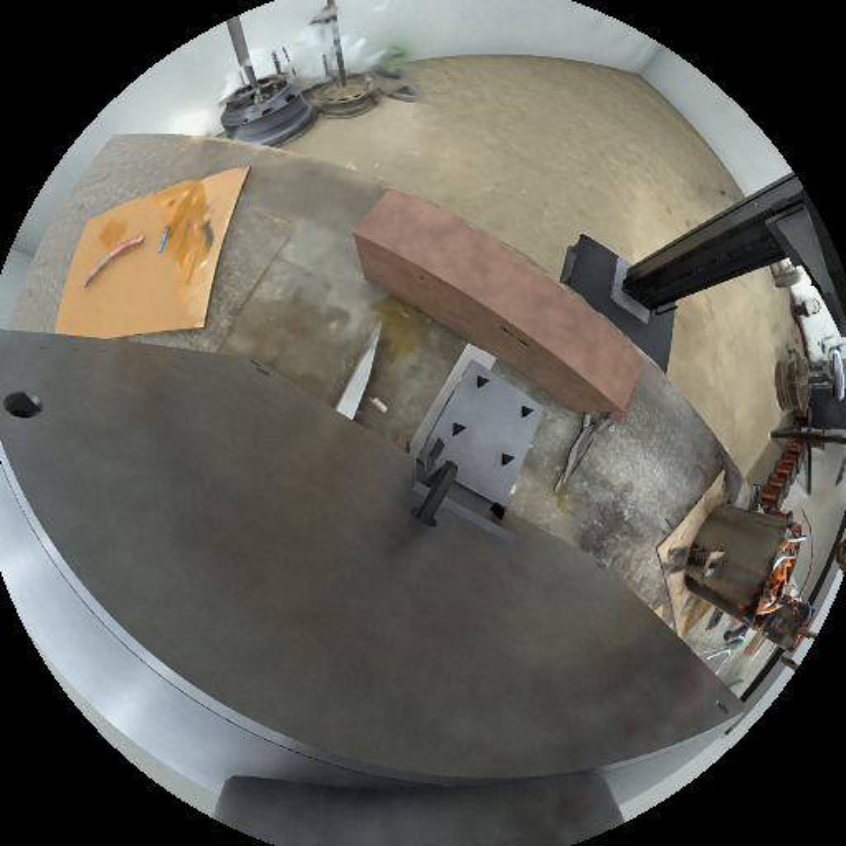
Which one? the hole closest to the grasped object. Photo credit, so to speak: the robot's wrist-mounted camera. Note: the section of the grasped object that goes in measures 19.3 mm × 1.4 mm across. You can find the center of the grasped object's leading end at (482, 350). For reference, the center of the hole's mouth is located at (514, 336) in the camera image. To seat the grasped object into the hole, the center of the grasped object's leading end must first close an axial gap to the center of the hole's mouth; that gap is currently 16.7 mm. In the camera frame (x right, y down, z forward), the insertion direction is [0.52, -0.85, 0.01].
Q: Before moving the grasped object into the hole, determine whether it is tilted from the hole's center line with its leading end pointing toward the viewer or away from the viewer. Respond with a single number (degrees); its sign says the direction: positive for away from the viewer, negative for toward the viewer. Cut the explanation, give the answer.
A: -2

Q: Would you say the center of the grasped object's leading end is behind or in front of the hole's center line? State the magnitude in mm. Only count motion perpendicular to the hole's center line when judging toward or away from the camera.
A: Can't tell exactly from this view: probably between 1.0 mm in front and 10.0 mm behind. I'd look again from closer, or from another side.

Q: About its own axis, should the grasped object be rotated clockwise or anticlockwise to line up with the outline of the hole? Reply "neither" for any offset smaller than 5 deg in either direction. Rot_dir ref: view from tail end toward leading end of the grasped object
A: clockwise

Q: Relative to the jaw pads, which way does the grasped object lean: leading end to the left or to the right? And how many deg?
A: Can't tell exactly from this view: probably between 31 deg left and 13 deg right. A closer look or another angle would help.

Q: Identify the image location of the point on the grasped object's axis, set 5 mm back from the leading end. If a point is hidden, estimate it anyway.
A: (478, 357)

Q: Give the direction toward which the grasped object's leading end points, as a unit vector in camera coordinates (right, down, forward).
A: [0.52, -0.85, -0.02]

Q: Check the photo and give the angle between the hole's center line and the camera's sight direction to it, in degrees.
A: 67 deg

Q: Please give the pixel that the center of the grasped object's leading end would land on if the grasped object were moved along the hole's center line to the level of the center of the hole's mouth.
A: (496, 327)
